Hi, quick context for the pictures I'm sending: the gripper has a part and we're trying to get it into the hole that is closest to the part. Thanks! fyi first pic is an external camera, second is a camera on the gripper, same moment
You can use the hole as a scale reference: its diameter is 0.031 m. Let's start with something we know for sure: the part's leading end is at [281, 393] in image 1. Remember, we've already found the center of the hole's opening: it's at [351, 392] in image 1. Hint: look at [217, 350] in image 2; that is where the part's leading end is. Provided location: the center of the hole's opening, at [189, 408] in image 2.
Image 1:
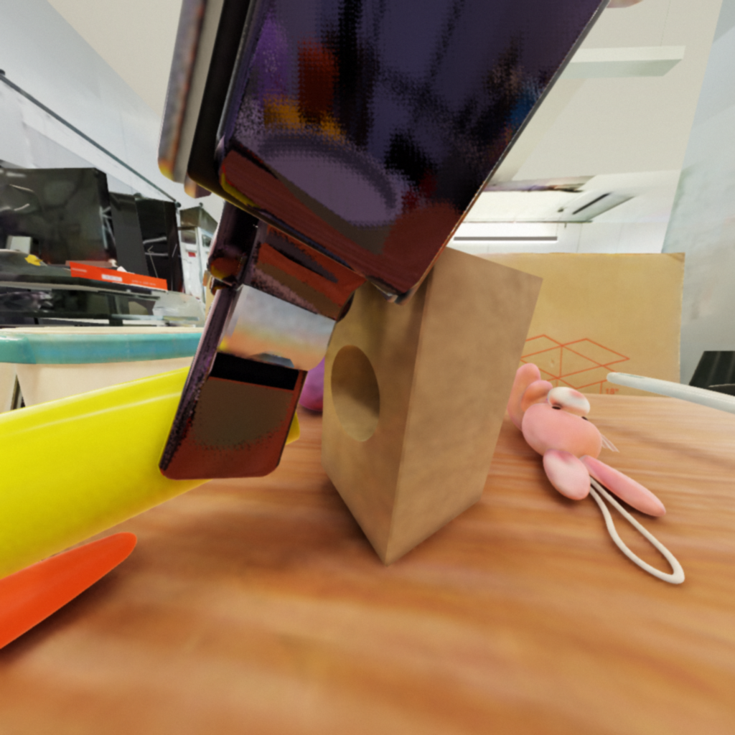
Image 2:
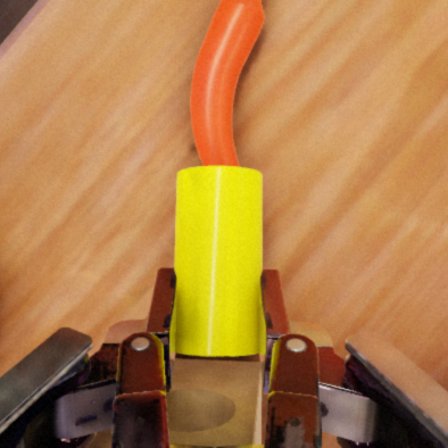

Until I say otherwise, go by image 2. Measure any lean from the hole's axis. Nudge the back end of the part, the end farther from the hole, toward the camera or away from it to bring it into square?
Toward the camera

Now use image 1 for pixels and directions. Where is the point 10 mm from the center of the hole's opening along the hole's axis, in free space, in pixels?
[322, 397]

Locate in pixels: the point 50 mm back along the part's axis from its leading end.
[33, 480]

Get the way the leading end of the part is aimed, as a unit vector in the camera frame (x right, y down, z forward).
[0.82, -0.30, 0.49]

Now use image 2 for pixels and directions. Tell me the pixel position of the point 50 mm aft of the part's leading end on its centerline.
[219, 200]

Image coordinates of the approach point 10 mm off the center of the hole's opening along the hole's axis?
[189, 378]

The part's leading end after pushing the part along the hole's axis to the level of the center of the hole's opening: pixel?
[217, 408]

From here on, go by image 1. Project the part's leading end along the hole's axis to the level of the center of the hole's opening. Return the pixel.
[338, 385]

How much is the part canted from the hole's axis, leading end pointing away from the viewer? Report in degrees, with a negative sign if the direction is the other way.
-5

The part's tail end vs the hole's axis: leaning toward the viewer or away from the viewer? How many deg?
Away, 5°
